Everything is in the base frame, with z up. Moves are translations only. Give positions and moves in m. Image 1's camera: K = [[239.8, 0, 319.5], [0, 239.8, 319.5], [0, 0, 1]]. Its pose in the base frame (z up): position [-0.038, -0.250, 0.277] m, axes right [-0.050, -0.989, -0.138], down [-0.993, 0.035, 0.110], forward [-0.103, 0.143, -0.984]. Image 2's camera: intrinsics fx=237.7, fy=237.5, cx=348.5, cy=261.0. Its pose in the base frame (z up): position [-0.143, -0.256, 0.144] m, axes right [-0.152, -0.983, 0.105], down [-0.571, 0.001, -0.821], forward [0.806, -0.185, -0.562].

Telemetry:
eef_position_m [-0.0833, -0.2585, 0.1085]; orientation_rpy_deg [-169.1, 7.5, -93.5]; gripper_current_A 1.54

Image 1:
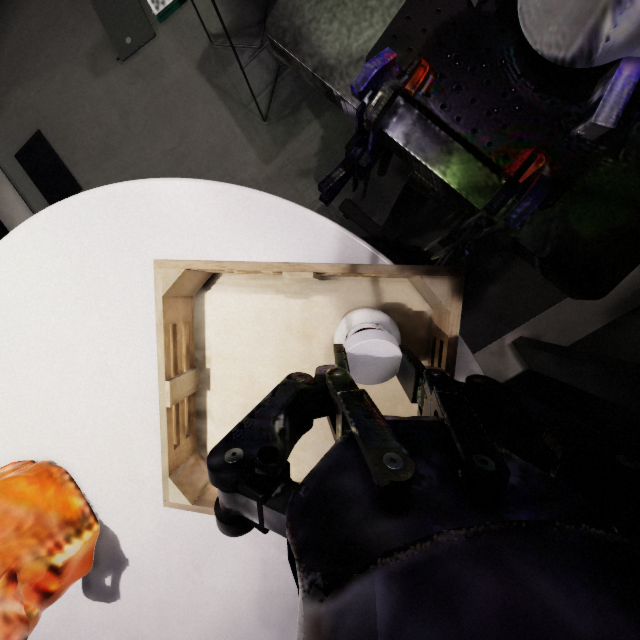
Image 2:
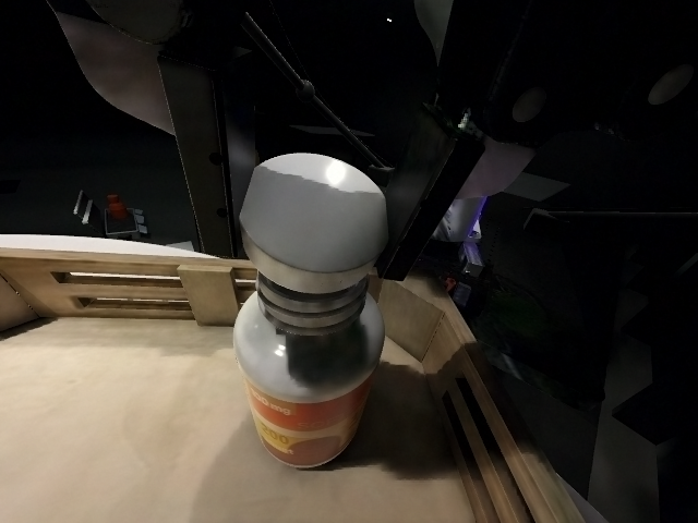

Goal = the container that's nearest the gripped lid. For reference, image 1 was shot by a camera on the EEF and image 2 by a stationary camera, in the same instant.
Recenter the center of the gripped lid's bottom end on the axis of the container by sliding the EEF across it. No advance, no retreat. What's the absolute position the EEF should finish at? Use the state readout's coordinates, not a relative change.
[-0.0830, -0.2585, 0.1085]
